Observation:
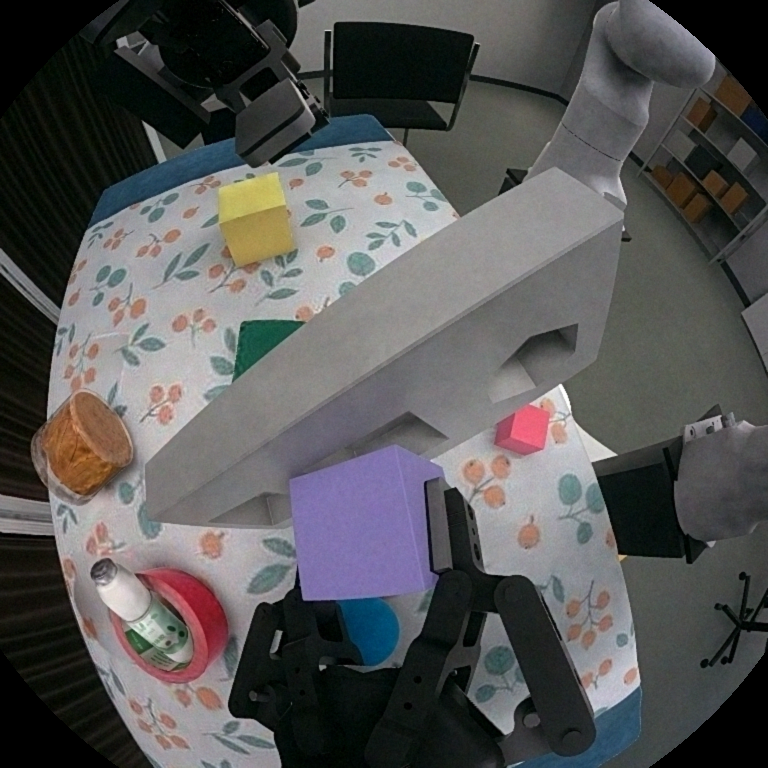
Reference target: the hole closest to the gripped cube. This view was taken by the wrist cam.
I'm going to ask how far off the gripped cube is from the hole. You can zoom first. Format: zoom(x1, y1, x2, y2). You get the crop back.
zoom(200, 320, 500, 620)
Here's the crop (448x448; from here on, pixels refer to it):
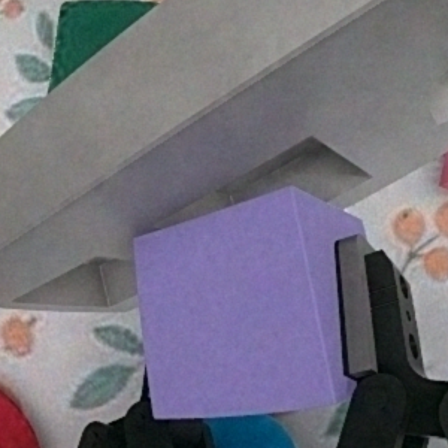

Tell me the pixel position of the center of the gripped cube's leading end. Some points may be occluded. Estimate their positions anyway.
(254, 230)

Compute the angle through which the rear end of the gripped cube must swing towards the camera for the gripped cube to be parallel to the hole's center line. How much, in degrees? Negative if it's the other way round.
0.9

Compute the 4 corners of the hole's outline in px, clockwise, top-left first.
(149, 227), (311, 135), (373, 176), (246, 243)

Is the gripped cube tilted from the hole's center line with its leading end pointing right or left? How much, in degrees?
9.7 deg right

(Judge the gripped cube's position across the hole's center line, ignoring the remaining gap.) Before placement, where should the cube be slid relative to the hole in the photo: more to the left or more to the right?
It should be slid more to the right.

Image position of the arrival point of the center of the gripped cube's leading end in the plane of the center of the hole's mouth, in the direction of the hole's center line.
(248, 213)

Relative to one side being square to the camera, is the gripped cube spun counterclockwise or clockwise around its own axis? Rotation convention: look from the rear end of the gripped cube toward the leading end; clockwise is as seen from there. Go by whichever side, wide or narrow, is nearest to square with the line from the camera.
counterclockwise

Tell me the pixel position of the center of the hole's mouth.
(271, 201)

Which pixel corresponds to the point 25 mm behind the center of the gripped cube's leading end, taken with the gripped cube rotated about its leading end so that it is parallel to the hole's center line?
(284, 309)

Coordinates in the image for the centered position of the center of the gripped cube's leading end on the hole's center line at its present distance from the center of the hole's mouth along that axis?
(278, 218)

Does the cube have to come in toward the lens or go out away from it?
in

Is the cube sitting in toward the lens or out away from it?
out

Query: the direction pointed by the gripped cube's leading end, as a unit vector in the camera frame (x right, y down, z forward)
[-0.17, -0.84, 0.51]

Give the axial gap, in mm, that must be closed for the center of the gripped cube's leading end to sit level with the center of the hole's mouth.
5 mm

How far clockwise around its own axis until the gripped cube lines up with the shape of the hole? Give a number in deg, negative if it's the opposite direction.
0.2
